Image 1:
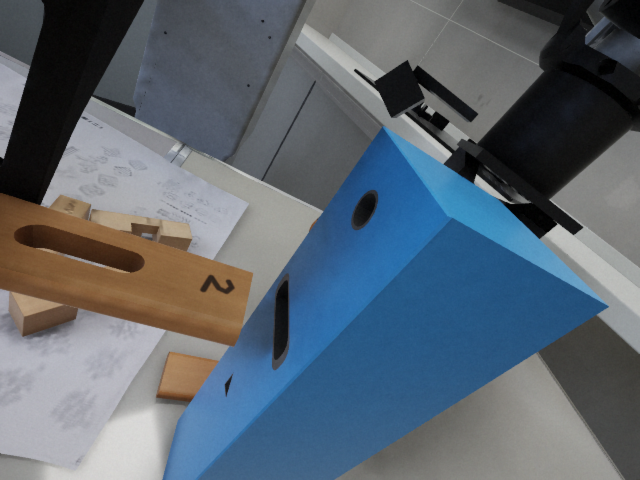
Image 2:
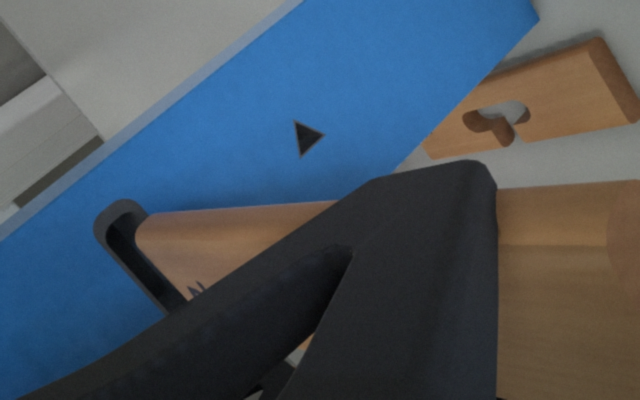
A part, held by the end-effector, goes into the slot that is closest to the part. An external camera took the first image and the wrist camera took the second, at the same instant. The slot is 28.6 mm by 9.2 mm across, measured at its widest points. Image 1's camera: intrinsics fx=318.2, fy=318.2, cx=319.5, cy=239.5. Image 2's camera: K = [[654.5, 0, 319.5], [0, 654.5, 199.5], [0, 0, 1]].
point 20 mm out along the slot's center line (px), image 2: x=192, y=278
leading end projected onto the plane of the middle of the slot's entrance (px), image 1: x=278, y=317
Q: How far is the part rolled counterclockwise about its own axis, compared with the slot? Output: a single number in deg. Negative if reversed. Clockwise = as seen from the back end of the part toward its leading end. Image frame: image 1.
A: 2
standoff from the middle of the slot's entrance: 12 mm
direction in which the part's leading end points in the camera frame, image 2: [-0.60, 0.04, 0.80]
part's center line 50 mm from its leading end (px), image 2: x=355, y=289
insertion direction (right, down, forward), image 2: [-0.49, 0.02, 0.87]
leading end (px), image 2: x=191, y=272
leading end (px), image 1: x=244, y=306
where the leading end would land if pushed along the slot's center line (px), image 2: x=172, y=268
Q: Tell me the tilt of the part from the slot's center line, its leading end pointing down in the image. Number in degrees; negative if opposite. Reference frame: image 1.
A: -1
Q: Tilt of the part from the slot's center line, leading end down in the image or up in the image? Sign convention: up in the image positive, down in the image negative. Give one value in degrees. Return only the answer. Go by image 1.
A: 1
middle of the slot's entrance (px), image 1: x=281, y=316
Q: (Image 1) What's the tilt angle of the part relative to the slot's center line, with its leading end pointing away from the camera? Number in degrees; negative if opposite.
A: -7
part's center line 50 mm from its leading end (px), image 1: x=66, y=255
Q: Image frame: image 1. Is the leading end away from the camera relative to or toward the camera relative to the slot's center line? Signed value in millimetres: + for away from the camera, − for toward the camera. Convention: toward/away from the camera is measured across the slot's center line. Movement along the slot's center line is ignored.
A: 2
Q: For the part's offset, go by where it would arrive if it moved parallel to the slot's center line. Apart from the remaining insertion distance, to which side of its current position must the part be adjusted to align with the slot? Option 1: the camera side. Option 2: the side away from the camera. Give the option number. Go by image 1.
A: 1
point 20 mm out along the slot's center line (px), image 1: x=221, y=297
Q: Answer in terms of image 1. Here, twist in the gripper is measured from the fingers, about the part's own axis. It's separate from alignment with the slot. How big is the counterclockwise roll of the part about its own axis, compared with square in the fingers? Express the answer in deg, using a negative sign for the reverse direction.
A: 1
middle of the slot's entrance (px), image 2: x=161, y=270
